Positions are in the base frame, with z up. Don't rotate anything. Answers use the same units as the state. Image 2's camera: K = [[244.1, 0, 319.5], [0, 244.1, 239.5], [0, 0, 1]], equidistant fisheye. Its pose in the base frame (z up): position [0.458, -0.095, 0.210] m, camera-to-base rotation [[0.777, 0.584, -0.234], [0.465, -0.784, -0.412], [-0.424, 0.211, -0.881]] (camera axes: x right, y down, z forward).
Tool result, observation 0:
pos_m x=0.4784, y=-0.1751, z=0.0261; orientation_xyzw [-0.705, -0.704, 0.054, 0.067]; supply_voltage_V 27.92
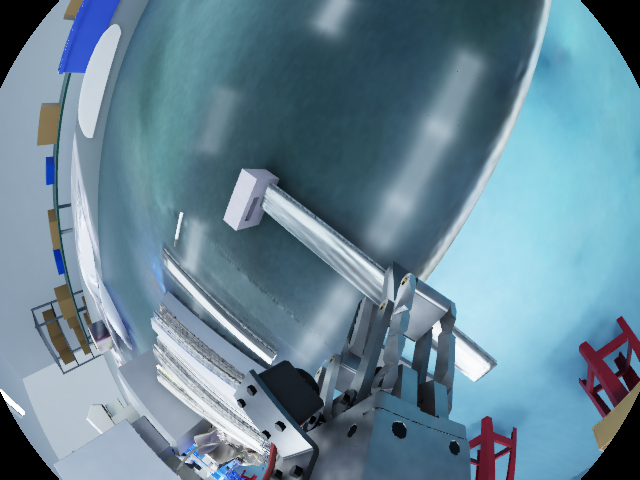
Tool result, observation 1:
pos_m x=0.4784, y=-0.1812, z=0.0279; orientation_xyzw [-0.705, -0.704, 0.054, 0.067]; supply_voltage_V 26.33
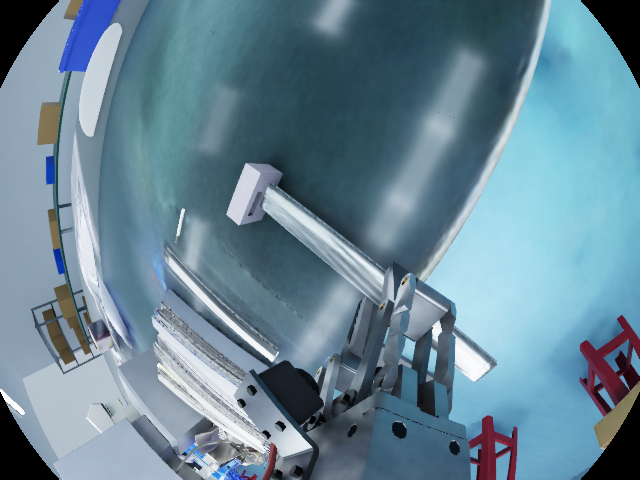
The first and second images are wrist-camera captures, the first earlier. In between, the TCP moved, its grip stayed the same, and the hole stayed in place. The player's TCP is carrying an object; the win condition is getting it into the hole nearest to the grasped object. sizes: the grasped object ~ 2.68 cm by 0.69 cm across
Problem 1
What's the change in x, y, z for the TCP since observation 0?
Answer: x=0.0000, y=-0.0061, z=0.0018
